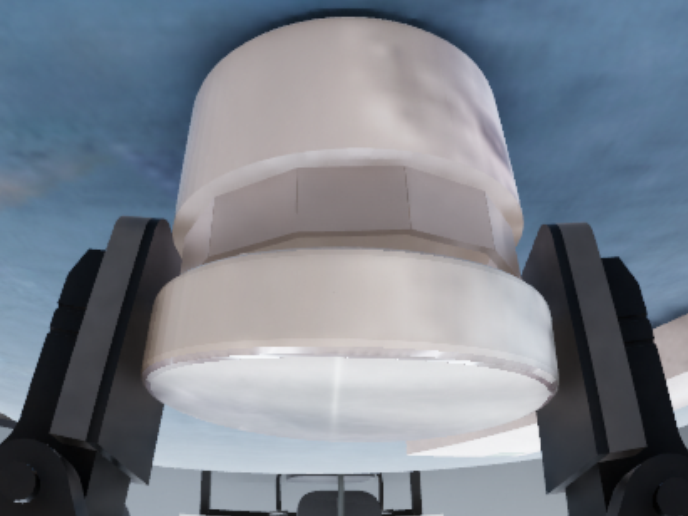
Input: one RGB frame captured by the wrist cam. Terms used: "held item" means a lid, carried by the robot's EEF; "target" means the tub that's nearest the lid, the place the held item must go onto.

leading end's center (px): (351, 331)
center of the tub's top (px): (350, 308)
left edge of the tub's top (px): (183, 309)
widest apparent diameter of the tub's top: 342 px
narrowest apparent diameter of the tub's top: 127 px
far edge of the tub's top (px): (352, 357)
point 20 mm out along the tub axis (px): (354, 436)
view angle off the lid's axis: 71°
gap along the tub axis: 4.1 mm
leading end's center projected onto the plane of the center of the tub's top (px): (350, 307)

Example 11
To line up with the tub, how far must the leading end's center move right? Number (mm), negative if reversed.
0.1

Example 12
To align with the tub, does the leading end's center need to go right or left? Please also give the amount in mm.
0.1 mm right

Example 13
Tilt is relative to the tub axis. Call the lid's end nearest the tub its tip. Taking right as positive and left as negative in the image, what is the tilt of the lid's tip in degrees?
3°

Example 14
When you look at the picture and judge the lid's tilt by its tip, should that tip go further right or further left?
The tip should go further left.

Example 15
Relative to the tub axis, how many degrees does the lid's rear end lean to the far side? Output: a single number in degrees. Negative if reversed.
0
